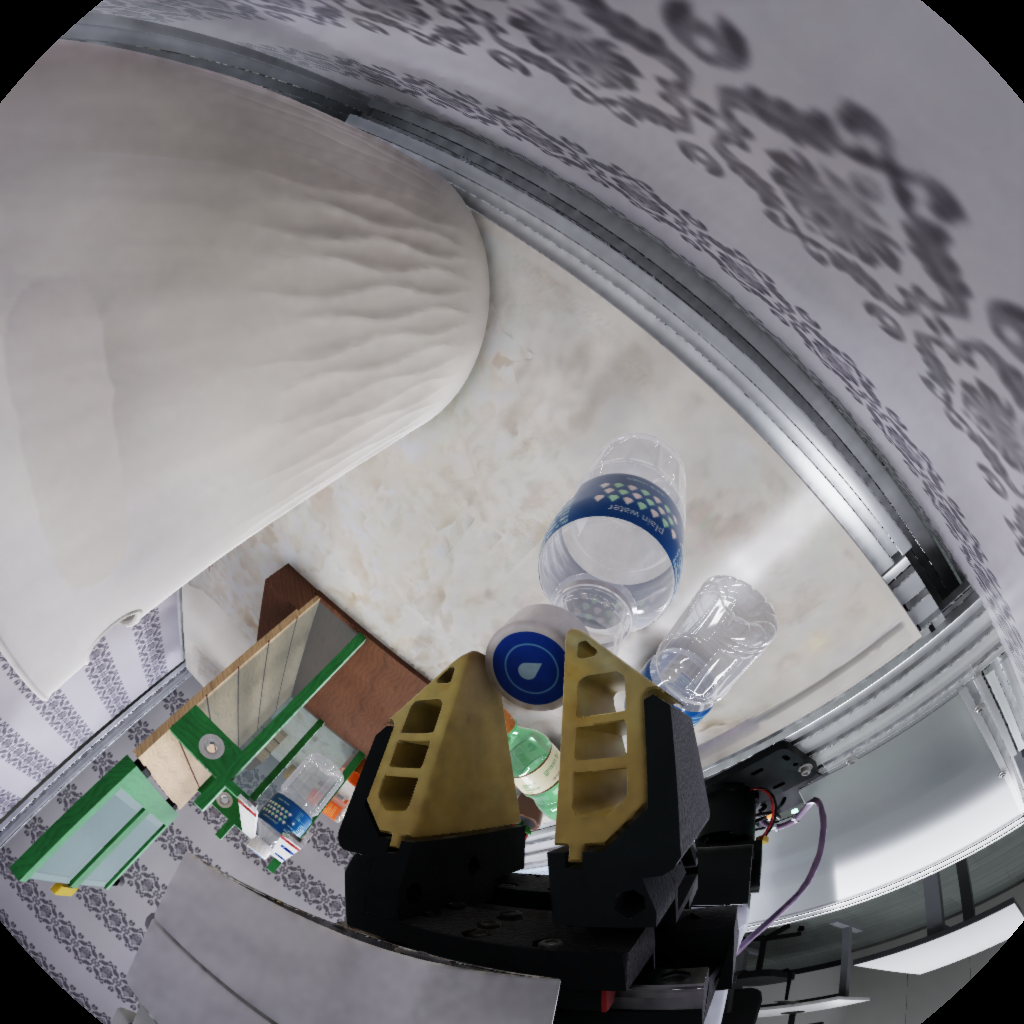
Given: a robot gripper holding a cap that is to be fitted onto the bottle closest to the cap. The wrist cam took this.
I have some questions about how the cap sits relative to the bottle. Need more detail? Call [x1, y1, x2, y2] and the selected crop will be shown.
[440, 540, 670, 770]
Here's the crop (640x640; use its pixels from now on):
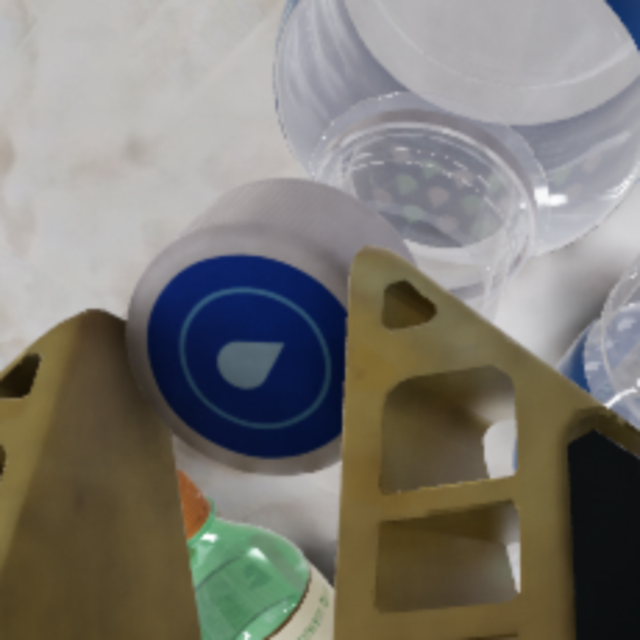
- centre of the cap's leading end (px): [296, 302]
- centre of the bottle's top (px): [394, 287]
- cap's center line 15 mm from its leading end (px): [254, 359]
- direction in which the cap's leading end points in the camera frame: [0.36, -0.13, 0.92]
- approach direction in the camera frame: [0.36, -0.40, 0.84]
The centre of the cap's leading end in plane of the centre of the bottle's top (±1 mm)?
no
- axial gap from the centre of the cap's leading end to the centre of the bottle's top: 11.4 mm
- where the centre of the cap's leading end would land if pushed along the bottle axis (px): [324, 243]
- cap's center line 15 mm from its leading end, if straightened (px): [253, 391]
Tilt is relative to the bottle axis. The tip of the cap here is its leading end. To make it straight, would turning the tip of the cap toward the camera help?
Yes
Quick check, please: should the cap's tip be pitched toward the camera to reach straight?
Yes
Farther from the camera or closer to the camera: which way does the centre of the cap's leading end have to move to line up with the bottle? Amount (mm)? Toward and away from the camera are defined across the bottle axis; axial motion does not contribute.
farther, 2.4 mm
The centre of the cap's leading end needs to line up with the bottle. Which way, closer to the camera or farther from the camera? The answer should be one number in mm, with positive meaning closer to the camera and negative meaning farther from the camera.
-2.4
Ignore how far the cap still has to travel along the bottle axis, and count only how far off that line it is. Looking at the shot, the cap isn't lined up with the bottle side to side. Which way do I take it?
Right
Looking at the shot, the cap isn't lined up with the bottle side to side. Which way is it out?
Left
